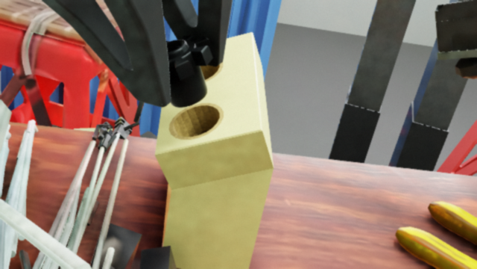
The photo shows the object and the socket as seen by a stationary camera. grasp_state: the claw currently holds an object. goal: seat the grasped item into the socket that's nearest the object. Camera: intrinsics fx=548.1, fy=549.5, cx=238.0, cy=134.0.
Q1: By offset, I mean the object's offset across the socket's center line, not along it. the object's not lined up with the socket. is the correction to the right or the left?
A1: to the left

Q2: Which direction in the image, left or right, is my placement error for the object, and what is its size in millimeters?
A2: Right, 1 mm

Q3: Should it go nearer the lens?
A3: No

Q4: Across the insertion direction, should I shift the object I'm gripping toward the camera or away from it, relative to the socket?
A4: I should shift it away from the camera.

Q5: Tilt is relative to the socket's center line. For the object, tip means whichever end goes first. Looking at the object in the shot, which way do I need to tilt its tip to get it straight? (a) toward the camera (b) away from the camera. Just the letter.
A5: b

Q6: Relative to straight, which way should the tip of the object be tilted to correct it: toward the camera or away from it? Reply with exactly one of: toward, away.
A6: away

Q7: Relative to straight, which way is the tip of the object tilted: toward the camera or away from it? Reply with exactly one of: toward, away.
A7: toward
